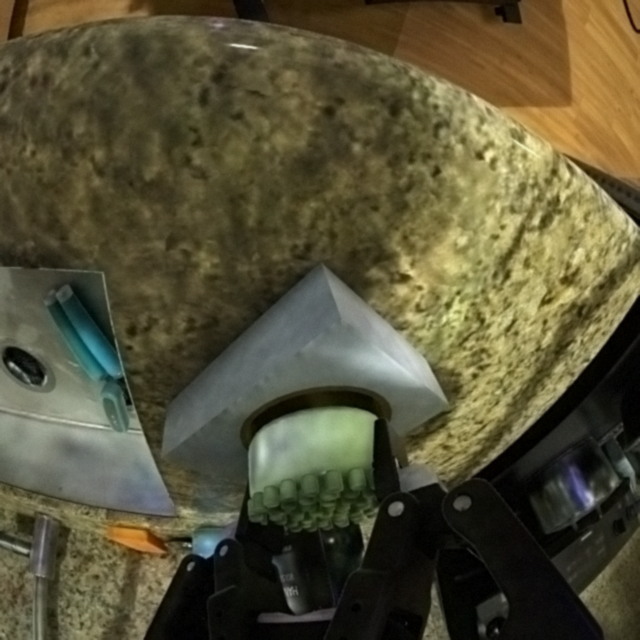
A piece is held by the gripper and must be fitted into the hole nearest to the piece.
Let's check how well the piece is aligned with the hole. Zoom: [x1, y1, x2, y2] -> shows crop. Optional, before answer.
[140, 310, 420, 590]
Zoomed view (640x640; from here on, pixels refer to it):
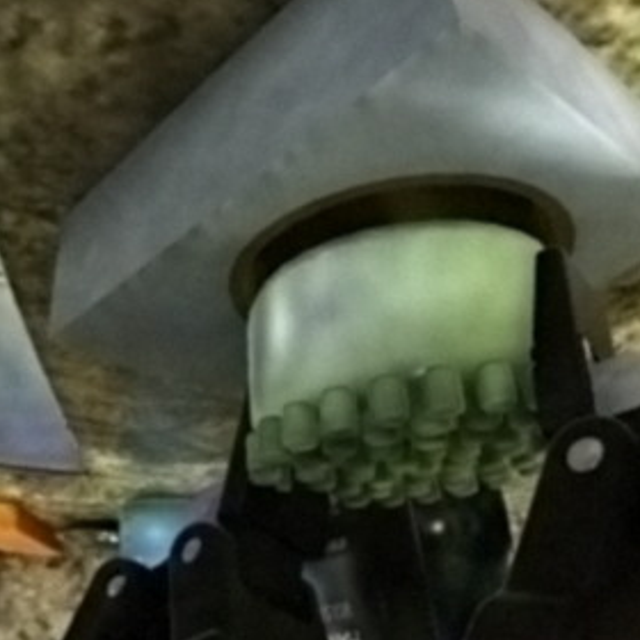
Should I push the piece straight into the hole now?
Not yet. Shift the piece 3 mm towards the camera. Then guide it straight in.
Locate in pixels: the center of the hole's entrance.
[406, 281]
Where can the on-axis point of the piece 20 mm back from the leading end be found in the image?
[423, 392]
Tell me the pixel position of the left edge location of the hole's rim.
[249, 307]
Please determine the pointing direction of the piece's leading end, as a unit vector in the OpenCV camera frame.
[-0.15, -0.64, 0.76]
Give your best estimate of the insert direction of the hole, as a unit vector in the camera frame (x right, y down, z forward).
[-0.18, -0.64, 0.75]
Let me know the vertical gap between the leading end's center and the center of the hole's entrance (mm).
2
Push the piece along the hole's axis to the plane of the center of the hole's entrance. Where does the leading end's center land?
[404, 288]
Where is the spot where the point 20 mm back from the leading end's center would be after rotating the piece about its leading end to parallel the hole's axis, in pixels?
[426, 392]
